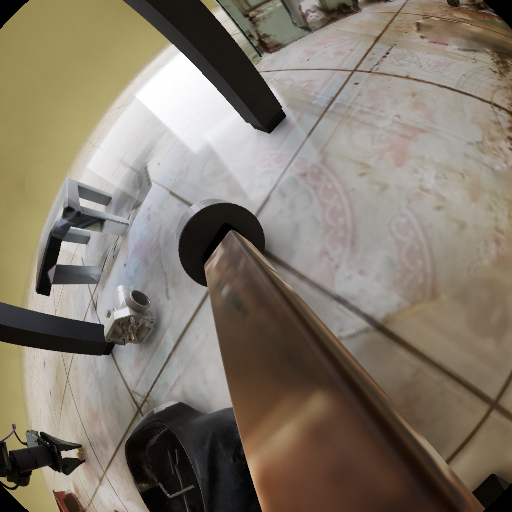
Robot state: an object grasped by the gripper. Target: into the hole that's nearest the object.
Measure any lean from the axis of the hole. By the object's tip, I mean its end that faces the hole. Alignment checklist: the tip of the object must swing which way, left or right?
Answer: left
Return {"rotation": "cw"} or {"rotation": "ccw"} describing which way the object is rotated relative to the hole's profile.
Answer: {"rotation": "cw"}
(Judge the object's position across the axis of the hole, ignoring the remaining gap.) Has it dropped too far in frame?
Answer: Yes
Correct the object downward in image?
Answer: No
